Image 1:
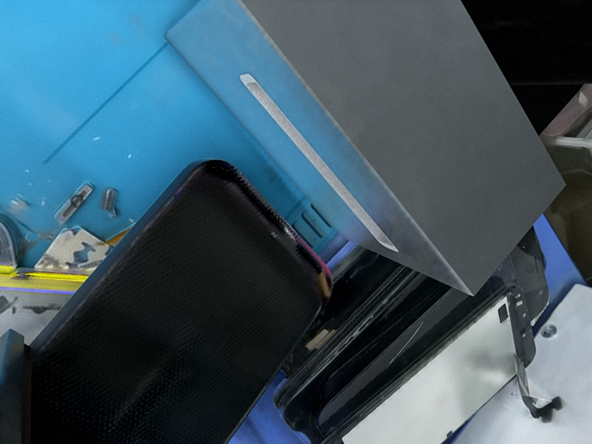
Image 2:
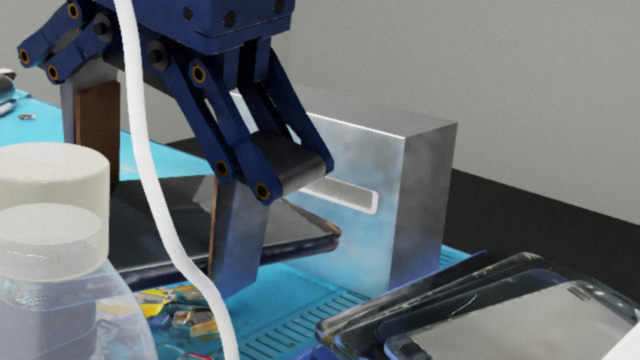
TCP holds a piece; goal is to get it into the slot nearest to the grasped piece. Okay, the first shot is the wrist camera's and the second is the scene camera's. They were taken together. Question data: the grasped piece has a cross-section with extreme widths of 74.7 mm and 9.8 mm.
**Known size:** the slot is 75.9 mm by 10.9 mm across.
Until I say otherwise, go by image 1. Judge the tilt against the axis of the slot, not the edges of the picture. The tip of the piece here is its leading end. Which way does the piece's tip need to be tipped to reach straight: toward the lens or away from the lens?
Toward the lens, by 8°.

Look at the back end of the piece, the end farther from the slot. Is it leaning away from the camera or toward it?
Toward it

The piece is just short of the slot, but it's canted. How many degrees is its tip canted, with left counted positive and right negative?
+5°

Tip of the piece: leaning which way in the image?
Left

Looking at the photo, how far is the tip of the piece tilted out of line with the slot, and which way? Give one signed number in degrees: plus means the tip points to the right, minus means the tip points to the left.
-5°

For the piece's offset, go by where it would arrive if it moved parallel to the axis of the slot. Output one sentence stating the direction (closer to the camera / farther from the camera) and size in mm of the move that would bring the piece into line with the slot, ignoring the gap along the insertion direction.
Move it 9.3 mm closer to the camera.

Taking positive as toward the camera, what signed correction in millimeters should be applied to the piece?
+9.3 mm

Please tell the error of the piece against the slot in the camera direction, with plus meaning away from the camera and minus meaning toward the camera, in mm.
+9.3 mm
